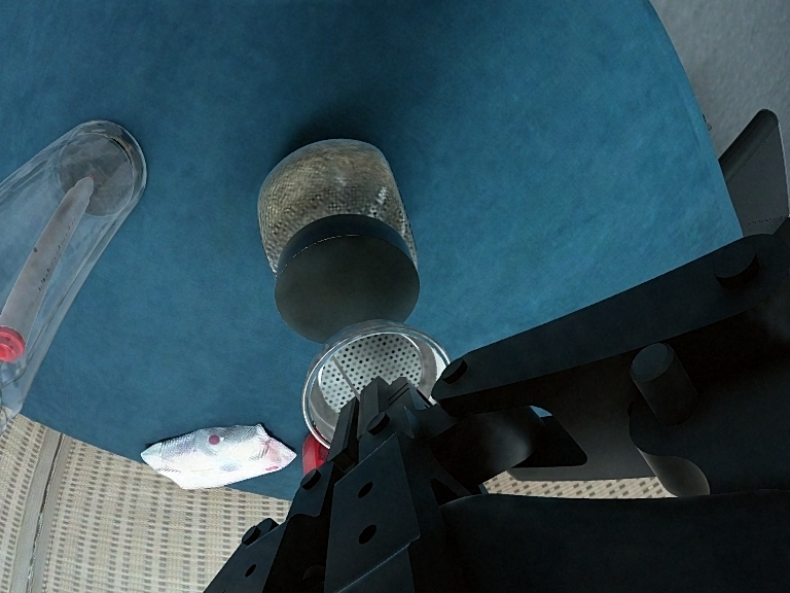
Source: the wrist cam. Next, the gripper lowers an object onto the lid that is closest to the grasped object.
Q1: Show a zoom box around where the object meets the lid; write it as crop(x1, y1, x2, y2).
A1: crop(200, 120, 590, 510)
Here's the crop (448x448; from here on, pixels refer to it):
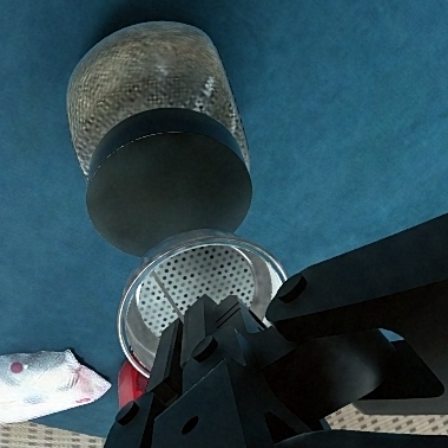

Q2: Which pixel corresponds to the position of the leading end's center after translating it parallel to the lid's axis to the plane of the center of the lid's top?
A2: (181, 198)

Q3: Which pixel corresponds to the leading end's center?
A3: (197, 297)

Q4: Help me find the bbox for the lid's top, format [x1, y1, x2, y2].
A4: [86, 131, 252, 260]

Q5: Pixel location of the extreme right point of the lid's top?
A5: (253, 191)

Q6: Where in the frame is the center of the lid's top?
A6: (170, 203)

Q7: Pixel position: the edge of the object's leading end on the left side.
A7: (126, 312)

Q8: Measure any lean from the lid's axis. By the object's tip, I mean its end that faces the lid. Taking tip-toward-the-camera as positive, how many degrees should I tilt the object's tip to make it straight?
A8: 21.1 degrees

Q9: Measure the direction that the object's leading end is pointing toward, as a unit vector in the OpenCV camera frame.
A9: [-0.28, -0.31, 0.91]

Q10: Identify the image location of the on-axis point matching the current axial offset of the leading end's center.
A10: (184, 302)

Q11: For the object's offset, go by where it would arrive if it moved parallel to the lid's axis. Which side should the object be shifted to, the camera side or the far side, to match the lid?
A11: The far side, 2 mm.

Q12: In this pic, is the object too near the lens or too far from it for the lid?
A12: Too near

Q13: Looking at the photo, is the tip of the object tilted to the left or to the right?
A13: To the left.

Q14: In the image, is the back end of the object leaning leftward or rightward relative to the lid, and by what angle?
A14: Rightward, 7.8°
